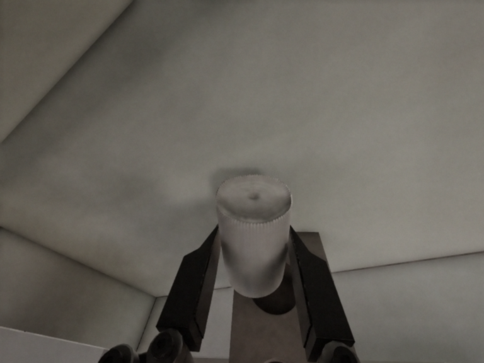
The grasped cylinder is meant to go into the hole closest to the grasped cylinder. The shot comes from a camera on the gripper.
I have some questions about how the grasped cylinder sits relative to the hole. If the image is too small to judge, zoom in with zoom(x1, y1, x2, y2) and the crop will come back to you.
zoom(160, 133, 390, 363)
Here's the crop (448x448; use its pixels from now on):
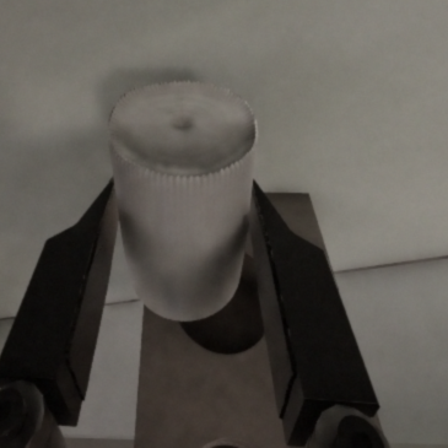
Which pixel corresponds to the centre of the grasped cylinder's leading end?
x=183, y=263
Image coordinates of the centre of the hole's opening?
x=221, y=292
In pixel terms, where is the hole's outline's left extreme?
x=170, y=282
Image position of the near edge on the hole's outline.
x=217, y=353
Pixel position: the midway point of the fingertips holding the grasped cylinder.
x=183, y=170
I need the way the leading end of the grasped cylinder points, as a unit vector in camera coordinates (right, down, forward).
[0.05, 0.82, 0.57]
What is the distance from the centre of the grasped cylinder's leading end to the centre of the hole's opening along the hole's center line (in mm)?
26
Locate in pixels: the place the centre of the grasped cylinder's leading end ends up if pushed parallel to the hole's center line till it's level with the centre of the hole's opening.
x=183, y=292
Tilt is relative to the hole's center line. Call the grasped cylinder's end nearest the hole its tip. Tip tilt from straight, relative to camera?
6° toward the camera.
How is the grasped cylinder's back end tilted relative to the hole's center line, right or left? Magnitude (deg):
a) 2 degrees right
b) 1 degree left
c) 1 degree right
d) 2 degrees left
d
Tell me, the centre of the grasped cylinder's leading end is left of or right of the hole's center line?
left
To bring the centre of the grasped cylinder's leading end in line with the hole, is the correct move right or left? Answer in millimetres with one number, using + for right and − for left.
14
